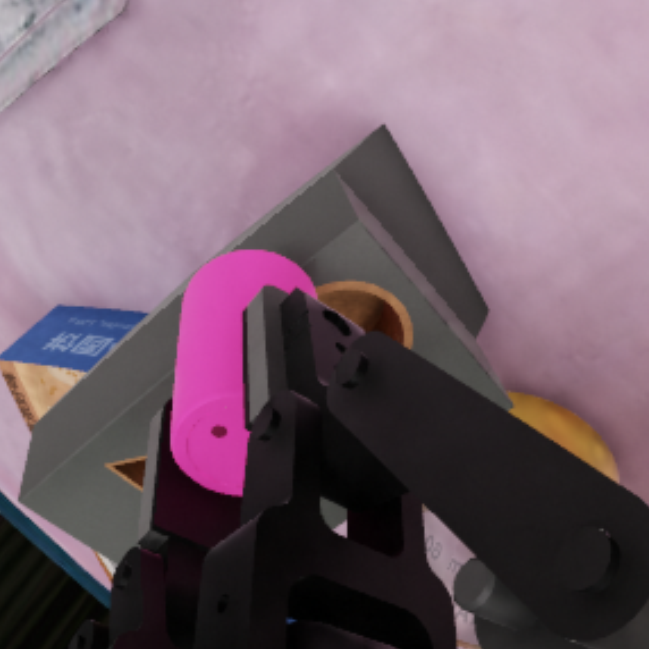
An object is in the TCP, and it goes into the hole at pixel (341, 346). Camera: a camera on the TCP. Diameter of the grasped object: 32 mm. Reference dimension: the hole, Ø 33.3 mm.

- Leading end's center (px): (250, 309)
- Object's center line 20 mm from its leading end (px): (249, 360)
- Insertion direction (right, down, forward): [-0.15, -0.60, 0.78]
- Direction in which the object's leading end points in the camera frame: [-0.06, -0.64, 0.76]
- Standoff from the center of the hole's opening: 6 mm
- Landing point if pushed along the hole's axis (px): (248, 297)
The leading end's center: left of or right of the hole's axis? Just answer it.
Left
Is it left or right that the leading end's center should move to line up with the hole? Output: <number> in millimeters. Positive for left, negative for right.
-19
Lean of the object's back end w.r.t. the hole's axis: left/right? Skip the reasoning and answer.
Left
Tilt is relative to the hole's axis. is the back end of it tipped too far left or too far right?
left
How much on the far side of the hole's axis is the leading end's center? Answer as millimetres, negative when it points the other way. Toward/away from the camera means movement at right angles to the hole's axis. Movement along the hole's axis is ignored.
-21
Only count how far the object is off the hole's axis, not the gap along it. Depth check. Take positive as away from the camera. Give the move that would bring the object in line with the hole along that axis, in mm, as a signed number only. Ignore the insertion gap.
+21
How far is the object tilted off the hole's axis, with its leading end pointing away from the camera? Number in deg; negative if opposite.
-2
